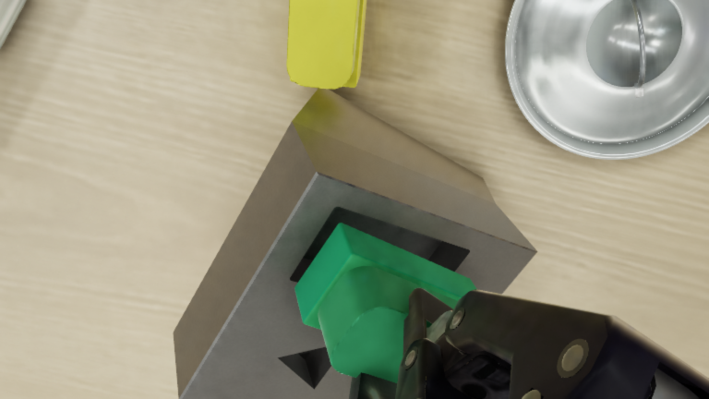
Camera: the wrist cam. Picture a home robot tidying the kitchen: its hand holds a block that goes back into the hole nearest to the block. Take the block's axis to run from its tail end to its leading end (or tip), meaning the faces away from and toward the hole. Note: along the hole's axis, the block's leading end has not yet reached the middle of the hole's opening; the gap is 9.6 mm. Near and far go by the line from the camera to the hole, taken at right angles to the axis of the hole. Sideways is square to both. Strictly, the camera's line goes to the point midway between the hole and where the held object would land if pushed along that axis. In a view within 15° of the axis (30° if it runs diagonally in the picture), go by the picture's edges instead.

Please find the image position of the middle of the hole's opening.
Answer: (384, 264)
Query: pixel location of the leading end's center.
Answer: (386, 284)
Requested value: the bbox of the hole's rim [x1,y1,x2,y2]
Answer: [288, 205, 471, 312]
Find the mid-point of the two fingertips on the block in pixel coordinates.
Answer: (408, 339)
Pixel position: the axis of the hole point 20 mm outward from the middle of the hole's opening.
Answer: (403, 300)
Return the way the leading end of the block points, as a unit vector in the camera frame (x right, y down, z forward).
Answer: [-0.24, -0.50, 0.83]
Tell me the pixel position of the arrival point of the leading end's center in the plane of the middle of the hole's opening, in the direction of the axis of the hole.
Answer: (377, 267)
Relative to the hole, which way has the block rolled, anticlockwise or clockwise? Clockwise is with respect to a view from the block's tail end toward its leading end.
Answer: Clockwise
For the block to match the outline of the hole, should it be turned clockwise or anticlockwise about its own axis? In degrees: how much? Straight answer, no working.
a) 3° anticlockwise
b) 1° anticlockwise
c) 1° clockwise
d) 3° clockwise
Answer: a
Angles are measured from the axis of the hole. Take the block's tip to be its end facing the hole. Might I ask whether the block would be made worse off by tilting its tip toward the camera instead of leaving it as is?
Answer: No
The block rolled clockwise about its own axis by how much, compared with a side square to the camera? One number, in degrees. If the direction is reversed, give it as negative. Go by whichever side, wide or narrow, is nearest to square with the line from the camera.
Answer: -36
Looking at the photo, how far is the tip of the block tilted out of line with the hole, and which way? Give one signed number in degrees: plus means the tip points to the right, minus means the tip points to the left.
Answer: 2°
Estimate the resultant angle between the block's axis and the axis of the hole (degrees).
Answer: 6°
